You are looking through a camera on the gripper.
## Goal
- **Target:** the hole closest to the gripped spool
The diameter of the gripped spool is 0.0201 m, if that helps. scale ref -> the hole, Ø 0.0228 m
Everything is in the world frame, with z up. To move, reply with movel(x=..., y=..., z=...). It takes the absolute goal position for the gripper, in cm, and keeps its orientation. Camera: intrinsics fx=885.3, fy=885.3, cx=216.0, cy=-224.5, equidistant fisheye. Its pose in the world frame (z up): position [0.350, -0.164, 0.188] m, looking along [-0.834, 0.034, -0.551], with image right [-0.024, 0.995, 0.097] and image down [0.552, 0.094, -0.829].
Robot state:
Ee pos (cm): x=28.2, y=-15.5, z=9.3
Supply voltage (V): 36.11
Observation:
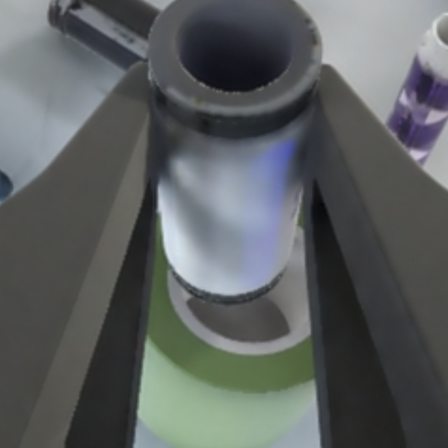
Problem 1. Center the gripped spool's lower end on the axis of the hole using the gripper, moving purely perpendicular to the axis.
movel(x=28.6, y=-15.1, z=9.3)
